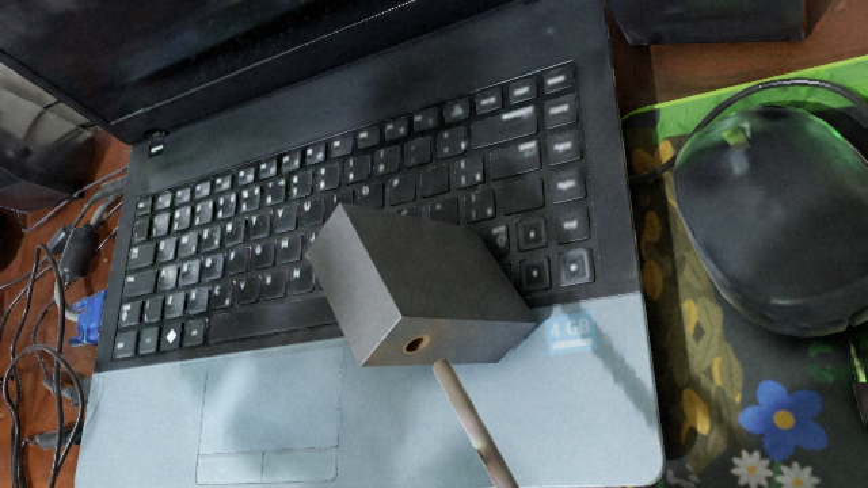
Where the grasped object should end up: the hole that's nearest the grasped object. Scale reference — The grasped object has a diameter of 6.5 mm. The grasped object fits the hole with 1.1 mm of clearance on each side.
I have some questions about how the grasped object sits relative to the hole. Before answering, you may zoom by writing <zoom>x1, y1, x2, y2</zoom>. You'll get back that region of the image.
<zoom>360, 310, 500, 450</zoom>
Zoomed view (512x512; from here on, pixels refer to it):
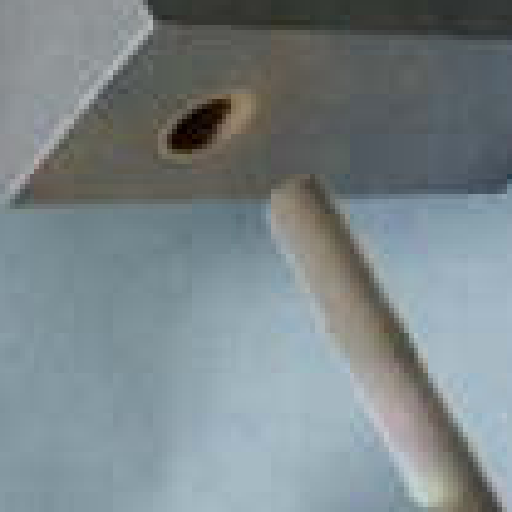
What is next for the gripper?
Shift the grasped object 4.1 mm left and 2.0 mm away from the camera. Then push it straight in.
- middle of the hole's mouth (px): [207, 125]
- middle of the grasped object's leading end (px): [291, 191]
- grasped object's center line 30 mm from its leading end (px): [440, 467]
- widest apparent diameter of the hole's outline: 89 px
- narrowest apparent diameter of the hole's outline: 40 px
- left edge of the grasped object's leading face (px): [261, 208]
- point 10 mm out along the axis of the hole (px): [251, 208]
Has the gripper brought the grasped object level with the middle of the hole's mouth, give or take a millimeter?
no
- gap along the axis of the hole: 11.4 mm
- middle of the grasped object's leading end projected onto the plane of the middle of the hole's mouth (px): [239, 96]
